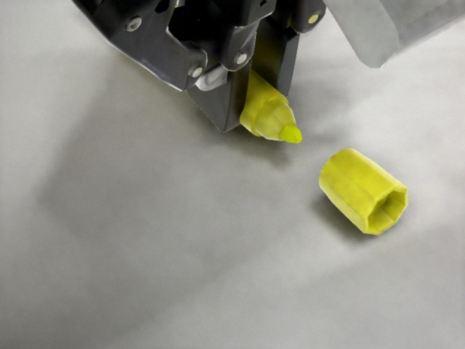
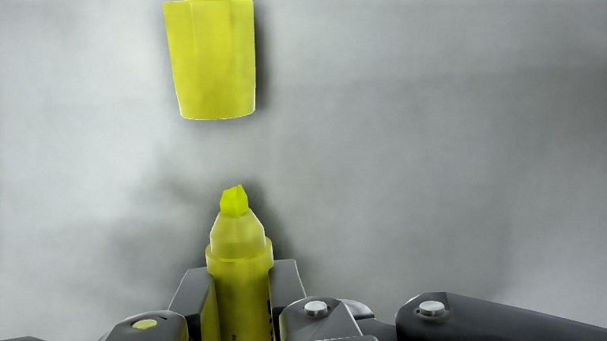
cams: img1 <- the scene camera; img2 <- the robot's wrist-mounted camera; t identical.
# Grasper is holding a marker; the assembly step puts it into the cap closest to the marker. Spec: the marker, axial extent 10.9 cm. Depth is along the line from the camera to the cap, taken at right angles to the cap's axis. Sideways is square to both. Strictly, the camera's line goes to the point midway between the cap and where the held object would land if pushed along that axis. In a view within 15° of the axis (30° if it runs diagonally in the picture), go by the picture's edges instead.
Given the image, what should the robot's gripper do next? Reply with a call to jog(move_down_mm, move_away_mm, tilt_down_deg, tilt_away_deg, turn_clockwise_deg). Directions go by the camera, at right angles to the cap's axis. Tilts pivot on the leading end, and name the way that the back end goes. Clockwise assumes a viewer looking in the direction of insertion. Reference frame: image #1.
jog(-1.6, 1.1, -1, 2, 0)
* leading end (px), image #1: (300, 142)
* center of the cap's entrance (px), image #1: (338, 169)
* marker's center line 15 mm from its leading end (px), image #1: (270, 117)
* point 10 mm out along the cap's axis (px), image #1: (318, 151)
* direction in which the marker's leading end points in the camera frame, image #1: [0.62, 0.56, -0.55]
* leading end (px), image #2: (233, 183)
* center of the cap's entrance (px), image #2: (218, 112)
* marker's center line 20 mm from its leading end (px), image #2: (242, 262)
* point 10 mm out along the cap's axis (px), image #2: (222, 156)
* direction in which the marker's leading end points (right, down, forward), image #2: [-0.06, -0.96, -0.28]
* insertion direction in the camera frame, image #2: [-0.04, -0.96, -0.29]
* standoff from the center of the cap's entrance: 16.7 mm
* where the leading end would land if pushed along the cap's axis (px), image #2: (227, 112)
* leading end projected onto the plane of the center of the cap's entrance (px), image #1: (333, 171)
